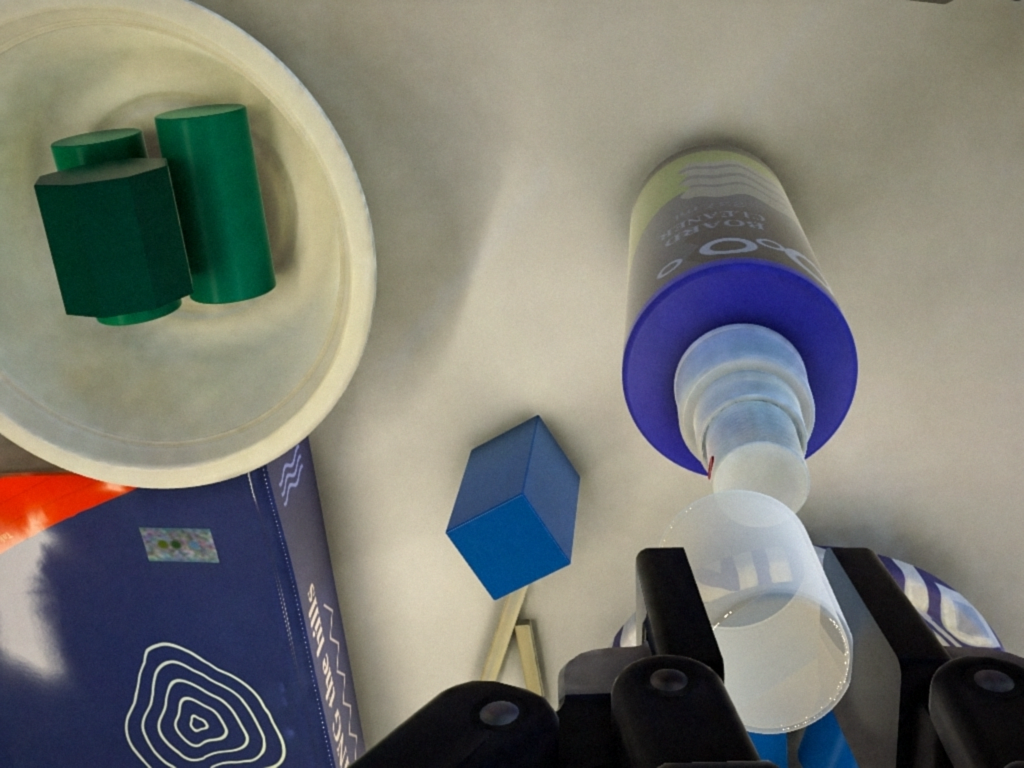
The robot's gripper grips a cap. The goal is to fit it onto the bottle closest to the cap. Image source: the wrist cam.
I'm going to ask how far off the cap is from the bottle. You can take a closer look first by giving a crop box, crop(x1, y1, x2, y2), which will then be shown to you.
crop(500, 398, 870, 768)
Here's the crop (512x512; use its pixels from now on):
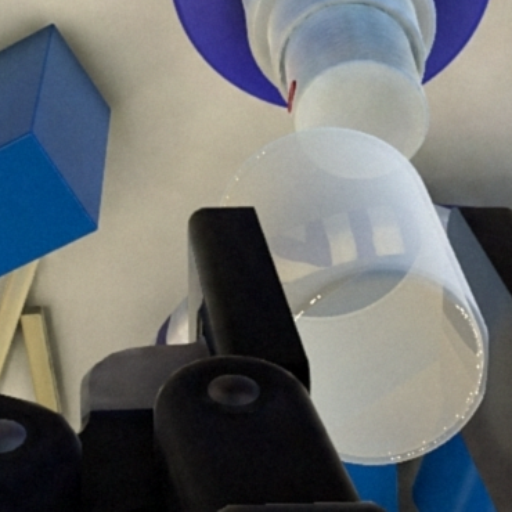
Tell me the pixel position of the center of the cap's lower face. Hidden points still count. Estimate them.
(323, 226)
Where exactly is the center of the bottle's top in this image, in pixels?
(360, 122)
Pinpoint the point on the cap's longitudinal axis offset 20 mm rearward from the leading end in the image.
(357, 311)
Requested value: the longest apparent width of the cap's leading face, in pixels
216 px
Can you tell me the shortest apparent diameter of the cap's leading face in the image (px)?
193 px
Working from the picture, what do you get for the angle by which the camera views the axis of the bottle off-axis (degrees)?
28 deg
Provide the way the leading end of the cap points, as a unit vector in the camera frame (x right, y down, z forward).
[0.01, -0.29, 0.96]
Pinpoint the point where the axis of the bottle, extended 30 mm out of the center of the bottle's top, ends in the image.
(383, 248)
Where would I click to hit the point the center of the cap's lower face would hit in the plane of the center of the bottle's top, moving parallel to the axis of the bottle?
(311, 125)
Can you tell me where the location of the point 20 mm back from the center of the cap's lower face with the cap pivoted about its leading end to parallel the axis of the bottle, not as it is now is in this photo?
(336, 329)
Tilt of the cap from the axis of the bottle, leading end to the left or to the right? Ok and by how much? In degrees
left, 7 deg
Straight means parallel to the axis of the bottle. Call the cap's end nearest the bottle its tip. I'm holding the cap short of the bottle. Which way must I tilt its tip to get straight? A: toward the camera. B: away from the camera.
A
